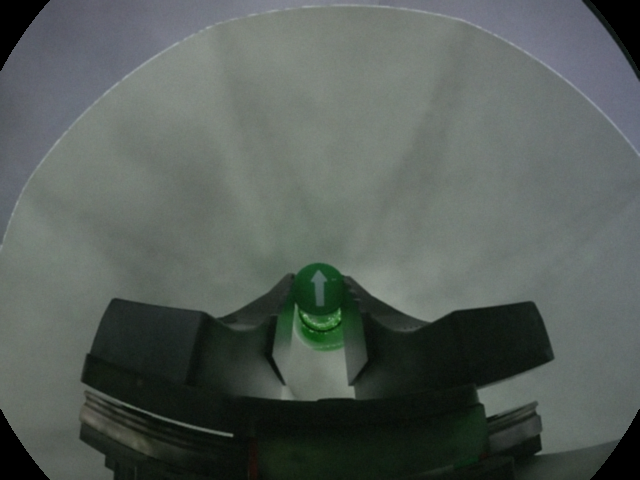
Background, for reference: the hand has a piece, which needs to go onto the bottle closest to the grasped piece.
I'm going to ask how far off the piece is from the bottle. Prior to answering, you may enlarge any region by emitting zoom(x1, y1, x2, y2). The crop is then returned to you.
zoom(270, 240, 370, 340)
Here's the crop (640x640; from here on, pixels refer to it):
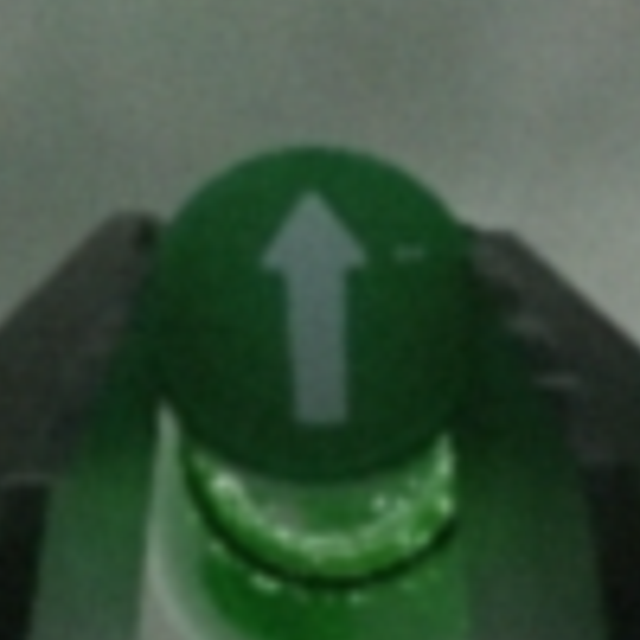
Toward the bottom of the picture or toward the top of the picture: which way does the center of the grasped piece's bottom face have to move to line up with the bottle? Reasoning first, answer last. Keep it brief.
Lower end at (312, 336), bottle at (325, 419)
Gap along the axis ≈ 2.6 mm
Pushed straight on, it lands at (314, 341)
Its miss has a component of 77.9 px toward the top of the picture
Scale that way ≈ 10.64 px/mm
Offset = 77.9 / 10.64 = 7.3 mm
=> down
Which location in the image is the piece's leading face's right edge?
(475, 336)
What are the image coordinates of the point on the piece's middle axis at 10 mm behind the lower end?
(315, 315)
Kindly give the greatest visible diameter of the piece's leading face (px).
328 px
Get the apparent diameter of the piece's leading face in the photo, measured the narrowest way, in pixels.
318 px
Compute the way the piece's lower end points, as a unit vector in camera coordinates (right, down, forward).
[-0.03, 0.38, 0.92]
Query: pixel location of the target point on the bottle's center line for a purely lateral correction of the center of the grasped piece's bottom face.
(323, 415)
